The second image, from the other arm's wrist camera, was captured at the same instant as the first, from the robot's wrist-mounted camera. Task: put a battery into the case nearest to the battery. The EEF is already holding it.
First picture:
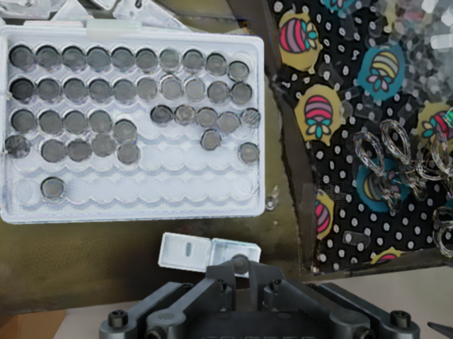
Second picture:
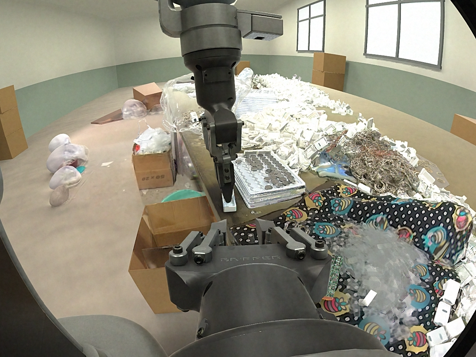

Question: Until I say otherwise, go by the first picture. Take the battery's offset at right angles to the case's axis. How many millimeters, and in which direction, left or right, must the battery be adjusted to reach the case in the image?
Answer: 2.1 mm, left
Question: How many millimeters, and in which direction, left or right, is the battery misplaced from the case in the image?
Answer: 2.1 mm, right
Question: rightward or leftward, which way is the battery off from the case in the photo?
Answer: rightward
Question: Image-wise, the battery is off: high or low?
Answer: Low
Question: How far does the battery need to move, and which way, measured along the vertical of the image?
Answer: 1.4 mm toward the top
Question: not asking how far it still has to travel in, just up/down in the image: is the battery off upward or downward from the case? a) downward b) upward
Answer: a
